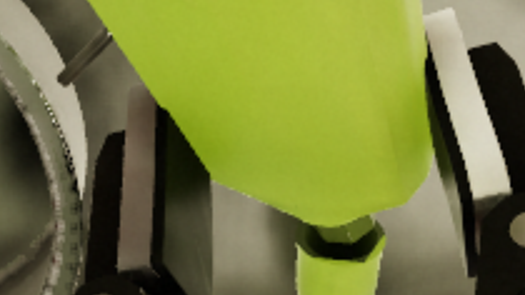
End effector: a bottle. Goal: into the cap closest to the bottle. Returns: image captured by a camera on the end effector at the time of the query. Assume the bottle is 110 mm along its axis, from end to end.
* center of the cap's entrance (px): (340, 235)
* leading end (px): (344, 213)
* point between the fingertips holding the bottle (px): (297, 71)
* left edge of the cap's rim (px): (303, 232)
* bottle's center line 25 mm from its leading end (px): (321, 153)
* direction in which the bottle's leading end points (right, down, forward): [0.21, 0.41, 0.89]
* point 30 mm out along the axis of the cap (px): (351, 116)
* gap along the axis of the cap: 0.60 cm
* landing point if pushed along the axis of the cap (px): (342, 234)
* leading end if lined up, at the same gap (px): (342, 214)

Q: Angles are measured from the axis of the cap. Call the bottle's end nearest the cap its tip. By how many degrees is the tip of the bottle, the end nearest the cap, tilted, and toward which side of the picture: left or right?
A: 12° to the right

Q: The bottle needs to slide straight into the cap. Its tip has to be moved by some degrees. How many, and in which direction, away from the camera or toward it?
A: 26 degrees, toward the camera.

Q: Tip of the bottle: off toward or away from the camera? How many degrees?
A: Away, 26°
